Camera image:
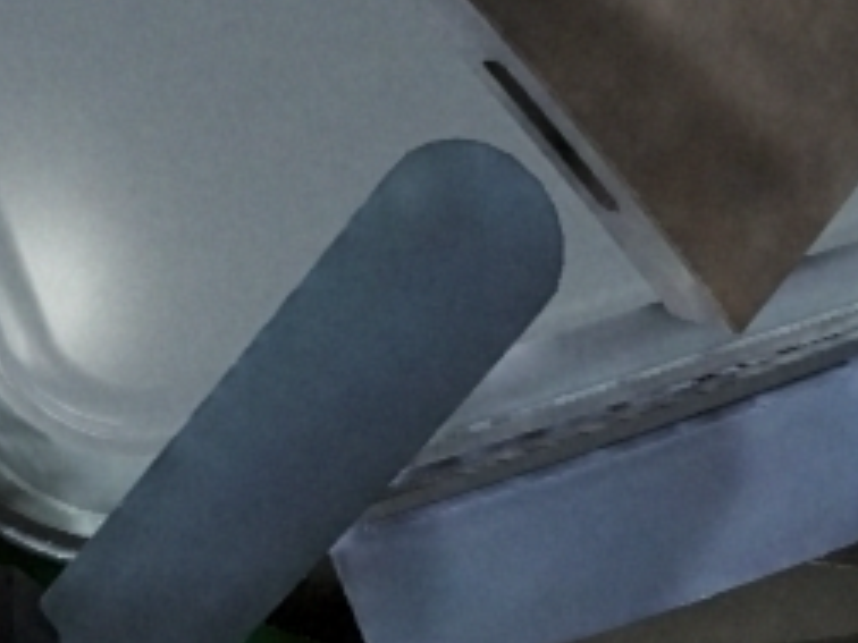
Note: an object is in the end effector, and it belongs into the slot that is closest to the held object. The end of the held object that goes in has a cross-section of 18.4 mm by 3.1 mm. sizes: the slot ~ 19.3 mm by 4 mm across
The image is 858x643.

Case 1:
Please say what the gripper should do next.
Swing the object's rear end 3 deg left and 4 deg away from the camera, pivoting on its leading end. Roll it 15 deg clockwise, as seen from its rear end. Then guide it straight in.
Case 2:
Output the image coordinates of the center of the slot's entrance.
(554,137)
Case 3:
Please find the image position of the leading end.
(523,169)
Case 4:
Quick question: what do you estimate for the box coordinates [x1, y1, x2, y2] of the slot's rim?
[478, 59, 626, 214]
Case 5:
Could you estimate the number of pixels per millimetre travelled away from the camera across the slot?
3.6
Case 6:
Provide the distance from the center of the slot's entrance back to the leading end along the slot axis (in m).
0.0042
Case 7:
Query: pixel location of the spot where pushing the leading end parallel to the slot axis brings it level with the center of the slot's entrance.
(552,137)
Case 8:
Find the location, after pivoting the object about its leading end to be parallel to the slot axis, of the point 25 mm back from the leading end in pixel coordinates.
(341,371)
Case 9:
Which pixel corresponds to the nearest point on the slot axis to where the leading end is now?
(526,169)
